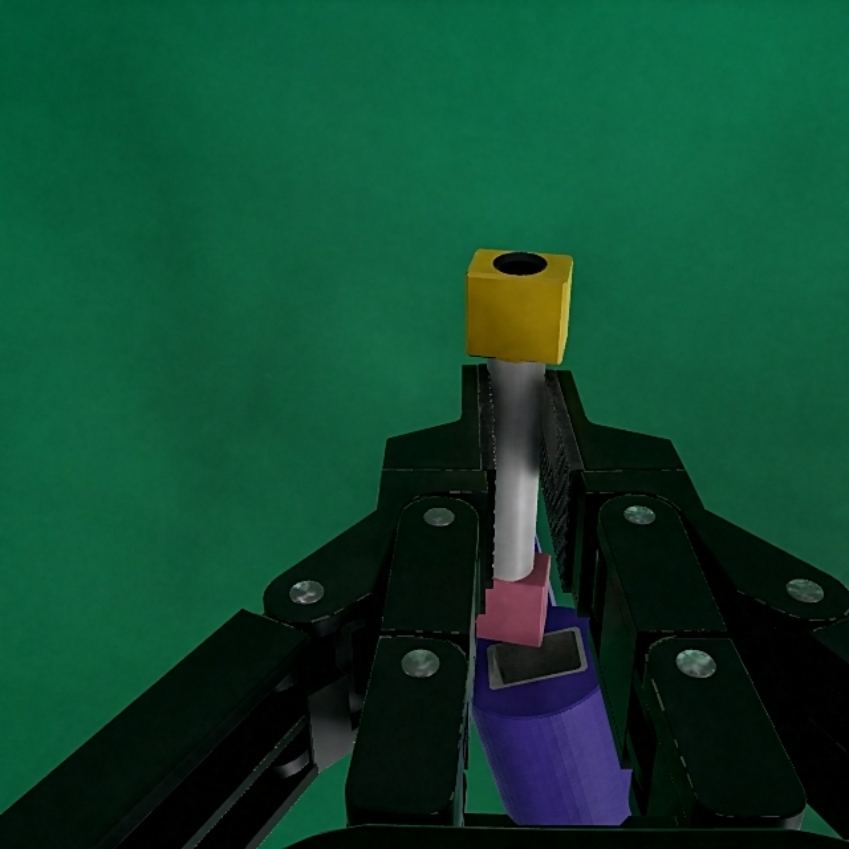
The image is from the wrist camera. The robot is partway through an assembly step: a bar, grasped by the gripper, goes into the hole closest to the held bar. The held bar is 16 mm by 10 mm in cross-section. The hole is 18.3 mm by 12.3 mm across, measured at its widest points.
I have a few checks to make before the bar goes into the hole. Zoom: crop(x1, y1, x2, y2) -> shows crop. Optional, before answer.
crop(360, 410, 680, 730)
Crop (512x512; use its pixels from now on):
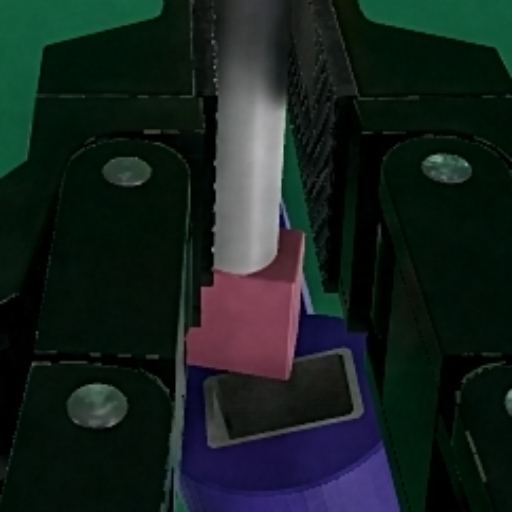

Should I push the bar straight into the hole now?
Not yet. Swing the bar's back end 14° to the left and 11° away from the viewer, pivoting on its leading end. Turn it 14° anticlockwise, as seen from its back end. Move the bar 0.0040 m to the right and 0.0034 m toward the viewer. Then push it straight in.

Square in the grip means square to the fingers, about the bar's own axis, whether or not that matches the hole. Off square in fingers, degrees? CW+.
+12°

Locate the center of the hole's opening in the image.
x=280, y=396

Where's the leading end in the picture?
x=233, y=345

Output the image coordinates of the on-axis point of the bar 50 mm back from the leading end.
x=245, y=38

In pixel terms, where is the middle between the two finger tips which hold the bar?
x=245, y=3

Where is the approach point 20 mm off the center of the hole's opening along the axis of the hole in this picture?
x=244, y=277

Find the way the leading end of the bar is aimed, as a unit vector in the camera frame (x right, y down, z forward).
[0.02, 0.82, 0.57]

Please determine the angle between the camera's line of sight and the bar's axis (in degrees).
43°

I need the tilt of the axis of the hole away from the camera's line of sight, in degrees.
49°

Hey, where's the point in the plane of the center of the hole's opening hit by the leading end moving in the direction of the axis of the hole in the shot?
x=247, y=388

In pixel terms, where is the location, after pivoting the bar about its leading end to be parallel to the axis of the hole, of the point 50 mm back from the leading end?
x=131, y=19

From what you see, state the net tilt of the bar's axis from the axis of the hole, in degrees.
17°
